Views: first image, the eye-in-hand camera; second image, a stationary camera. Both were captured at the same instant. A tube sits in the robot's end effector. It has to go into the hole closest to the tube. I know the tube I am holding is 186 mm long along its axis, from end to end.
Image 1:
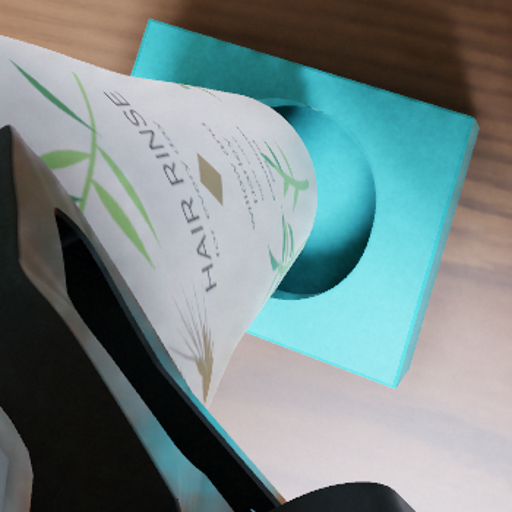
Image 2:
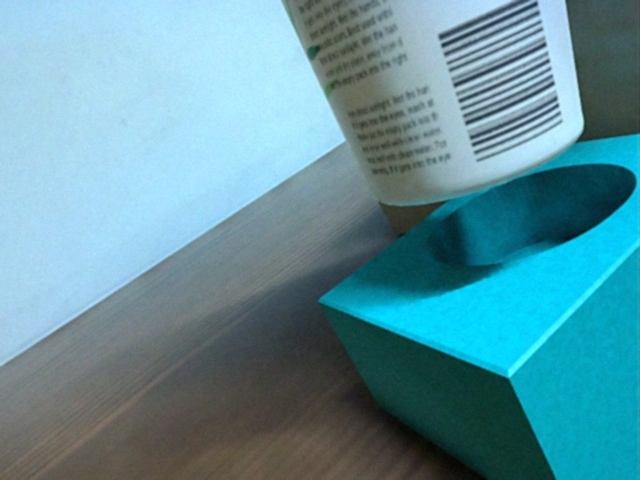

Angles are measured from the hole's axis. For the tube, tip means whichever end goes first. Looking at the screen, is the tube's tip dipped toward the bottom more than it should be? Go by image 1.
No
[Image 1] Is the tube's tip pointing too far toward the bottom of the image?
No
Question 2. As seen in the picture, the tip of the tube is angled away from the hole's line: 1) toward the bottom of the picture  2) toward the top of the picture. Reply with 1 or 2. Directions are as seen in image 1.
2
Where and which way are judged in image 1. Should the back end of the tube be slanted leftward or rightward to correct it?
It should be slanted leftward.
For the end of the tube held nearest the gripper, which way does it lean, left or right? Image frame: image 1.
right
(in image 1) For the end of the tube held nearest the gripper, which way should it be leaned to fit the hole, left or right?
left
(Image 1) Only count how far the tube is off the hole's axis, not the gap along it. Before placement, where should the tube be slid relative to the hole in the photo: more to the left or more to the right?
It should be slid more to the right.
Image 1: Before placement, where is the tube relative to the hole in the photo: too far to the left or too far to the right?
It's too far to the left.
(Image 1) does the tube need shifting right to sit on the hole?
yes
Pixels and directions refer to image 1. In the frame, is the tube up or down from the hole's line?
It's up from the line in the frame.
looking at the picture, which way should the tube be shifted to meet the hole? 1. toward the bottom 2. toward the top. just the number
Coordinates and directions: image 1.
1
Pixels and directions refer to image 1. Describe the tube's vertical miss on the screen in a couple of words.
Too far up
